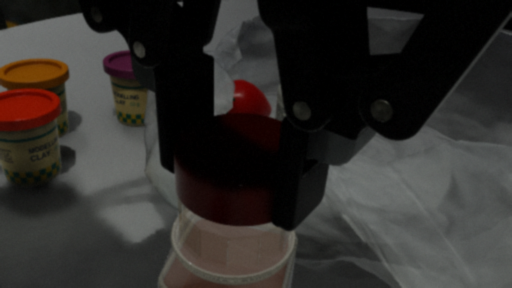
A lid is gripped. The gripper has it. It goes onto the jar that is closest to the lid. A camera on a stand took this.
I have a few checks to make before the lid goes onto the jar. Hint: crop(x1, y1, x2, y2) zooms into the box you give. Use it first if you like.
crop(150, 78, 360, 288)
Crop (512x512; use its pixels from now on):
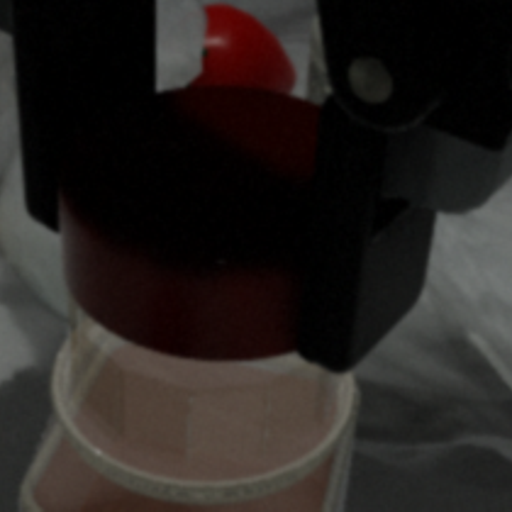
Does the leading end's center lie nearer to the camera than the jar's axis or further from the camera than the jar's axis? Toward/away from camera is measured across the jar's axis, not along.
Further
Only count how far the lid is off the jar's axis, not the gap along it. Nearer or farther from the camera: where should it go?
nearer
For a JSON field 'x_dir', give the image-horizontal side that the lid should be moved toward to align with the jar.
left
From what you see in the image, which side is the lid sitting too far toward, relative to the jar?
The right
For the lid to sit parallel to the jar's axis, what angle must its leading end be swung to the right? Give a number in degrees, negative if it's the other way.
-1
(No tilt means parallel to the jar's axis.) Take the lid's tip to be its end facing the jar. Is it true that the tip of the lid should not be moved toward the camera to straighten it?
No
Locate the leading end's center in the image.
[222, 250]
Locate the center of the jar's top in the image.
[208, 300]
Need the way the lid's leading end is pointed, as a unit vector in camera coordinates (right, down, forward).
[-0.05, 0.84, 0.55]
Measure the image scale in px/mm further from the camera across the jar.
4.6
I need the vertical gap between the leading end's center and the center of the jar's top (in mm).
2.8 mm
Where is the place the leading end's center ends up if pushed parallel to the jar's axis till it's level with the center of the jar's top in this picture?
[221, 267]
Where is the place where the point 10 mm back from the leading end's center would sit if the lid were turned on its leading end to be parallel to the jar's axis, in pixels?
[225, 189]
